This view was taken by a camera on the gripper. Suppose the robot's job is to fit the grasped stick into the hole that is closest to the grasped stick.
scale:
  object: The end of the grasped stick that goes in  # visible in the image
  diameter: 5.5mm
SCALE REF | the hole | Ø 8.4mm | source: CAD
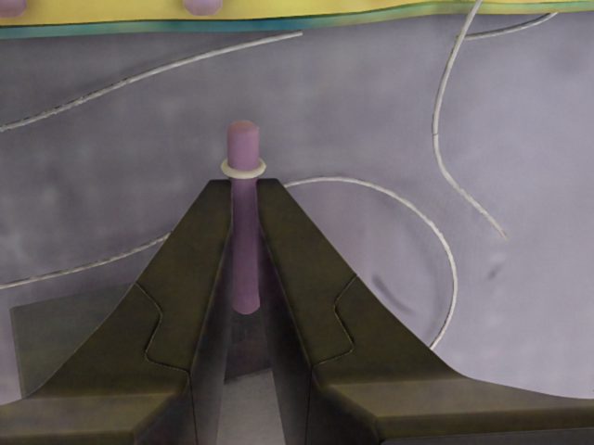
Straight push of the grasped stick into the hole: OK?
No. Tilt the grasped stick's back end 7 degrees farther from the camera, pivoting on its leading end. Shift the grasped stick 4.2 mm left and 2.2 mm closer to the camera. Then guide it straight in.
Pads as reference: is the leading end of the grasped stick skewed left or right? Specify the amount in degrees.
0 degrees
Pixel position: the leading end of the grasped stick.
(246, 308)
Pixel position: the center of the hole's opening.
(226, 333)
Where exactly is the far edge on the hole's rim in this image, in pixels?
(226, 321)
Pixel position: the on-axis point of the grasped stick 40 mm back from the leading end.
(242, 124)
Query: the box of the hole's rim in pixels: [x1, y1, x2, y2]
[205, 322, 247, 345]
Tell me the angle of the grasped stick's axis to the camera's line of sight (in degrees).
52 degrees
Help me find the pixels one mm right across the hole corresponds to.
5.0
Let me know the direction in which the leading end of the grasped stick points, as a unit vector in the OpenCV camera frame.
[-0.02, 0.86, 0.51]
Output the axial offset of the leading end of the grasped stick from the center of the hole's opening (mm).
4.4 mm
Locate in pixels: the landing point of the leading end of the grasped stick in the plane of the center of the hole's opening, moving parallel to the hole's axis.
(246, 326)
